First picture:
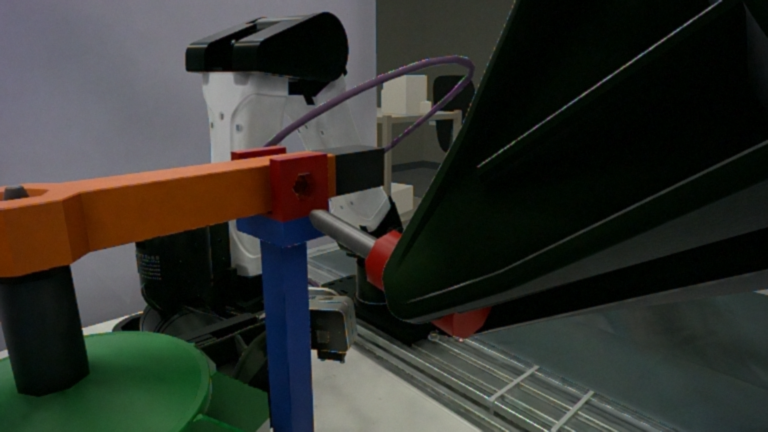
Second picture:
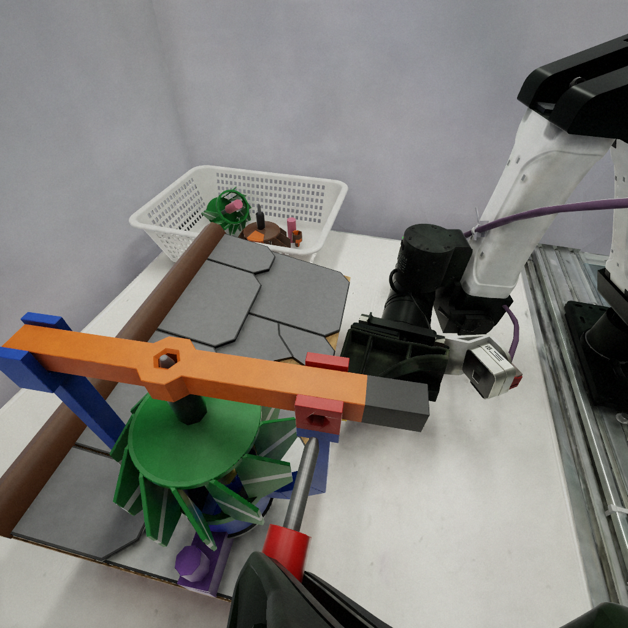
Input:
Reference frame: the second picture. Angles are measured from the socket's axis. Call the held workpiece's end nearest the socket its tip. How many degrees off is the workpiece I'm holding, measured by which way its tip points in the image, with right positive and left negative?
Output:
3.9°

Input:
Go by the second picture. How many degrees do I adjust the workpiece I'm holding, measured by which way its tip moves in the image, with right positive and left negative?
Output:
-3.9°

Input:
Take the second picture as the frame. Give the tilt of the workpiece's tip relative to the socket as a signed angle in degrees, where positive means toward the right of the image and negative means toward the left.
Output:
+3.9°

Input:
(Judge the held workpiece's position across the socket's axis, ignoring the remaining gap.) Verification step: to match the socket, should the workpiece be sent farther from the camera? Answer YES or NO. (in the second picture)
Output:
NO

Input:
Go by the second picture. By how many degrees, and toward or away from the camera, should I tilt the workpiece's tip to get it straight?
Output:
8.7 degrees, away from the camera.

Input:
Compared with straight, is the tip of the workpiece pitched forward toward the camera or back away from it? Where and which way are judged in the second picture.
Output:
The tip is pitched forward toward the camera.

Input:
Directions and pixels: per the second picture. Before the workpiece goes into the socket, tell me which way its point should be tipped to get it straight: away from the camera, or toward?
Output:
Away
